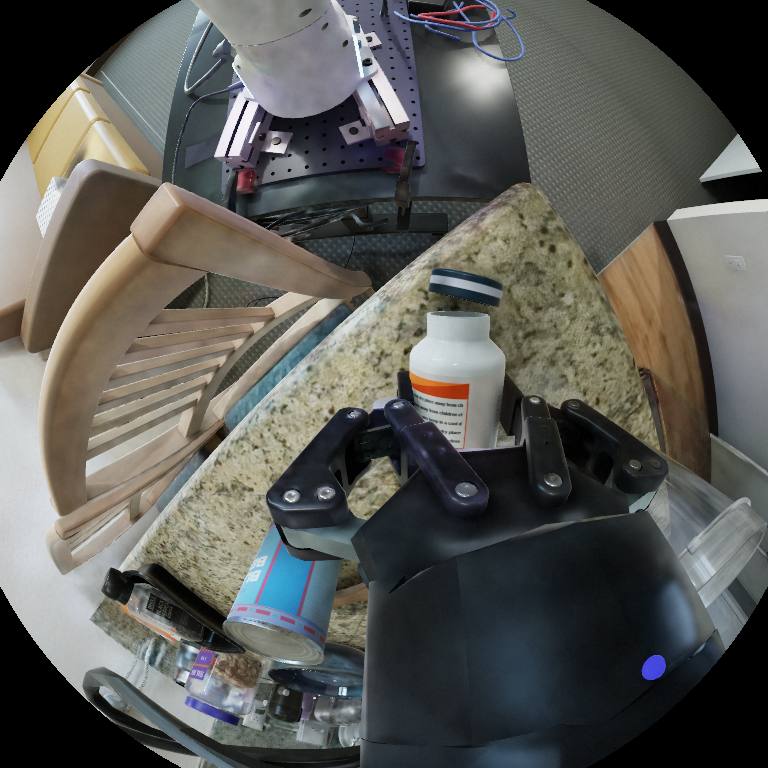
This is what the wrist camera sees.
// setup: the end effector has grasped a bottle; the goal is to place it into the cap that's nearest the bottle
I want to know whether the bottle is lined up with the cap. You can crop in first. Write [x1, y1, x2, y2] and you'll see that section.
[330, 260, 590, 520]
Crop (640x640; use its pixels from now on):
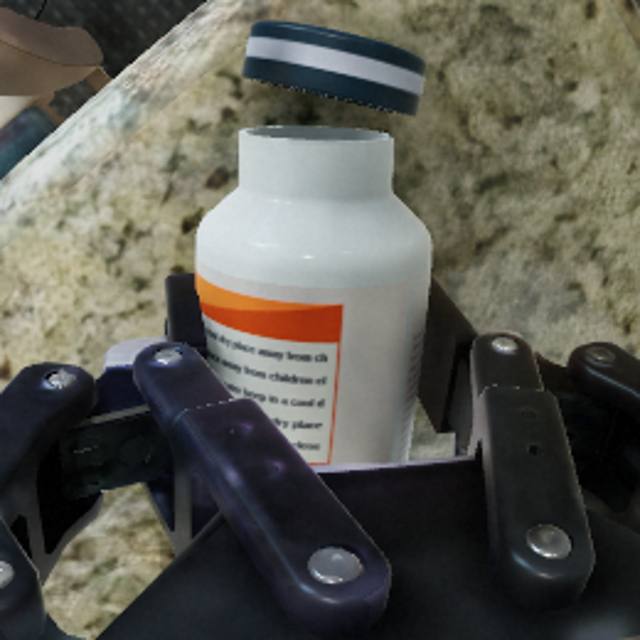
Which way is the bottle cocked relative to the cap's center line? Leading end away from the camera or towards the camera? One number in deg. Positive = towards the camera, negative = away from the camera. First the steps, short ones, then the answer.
If it were straight, the bottle would be seen about 92° from end-on
It's seen about 95° from end-on
Its tail end leans 95 - 92 = 3° away from the camera, so its leading end points towards the camera
Final answer: +3
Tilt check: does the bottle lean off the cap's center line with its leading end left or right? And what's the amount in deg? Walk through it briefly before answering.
Leading end at (316, 132)
50 mm back along its center line: (308, 360)
If it were straight, that would be at (263, 358)
The difference has a component of 44.5 px right
At about 4.51 px/mm, that's 44.5 / 4.51 = 9.9 mm
Its tail end leans asin(9.9 / 50) = 11° that way, so its leading end points left
Final answer: Left, 11°
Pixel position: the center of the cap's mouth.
(329, 96)
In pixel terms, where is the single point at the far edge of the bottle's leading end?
(317, 126)
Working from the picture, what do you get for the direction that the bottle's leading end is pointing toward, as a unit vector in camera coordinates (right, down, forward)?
[-0.03, -0.95, -0.32]
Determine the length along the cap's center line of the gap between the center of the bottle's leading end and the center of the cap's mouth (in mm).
8.0 mm
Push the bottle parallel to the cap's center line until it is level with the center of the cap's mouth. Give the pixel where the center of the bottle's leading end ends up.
(324, 94)
